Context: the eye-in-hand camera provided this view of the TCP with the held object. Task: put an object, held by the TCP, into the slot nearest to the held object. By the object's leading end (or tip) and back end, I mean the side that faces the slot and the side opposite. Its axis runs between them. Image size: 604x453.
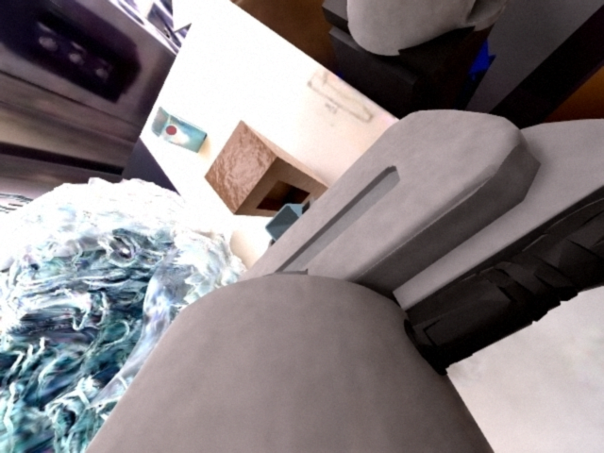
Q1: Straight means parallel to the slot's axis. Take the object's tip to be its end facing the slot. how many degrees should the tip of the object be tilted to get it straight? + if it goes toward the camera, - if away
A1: -6°

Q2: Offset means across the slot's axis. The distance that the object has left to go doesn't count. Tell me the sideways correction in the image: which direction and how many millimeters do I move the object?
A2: Right, 5.7 mm

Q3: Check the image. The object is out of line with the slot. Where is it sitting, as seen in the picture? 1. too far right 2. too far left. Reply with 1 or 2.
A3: 2

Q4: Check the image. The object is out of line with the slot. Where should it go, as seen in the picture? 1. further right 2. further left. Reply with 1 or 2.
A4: 1
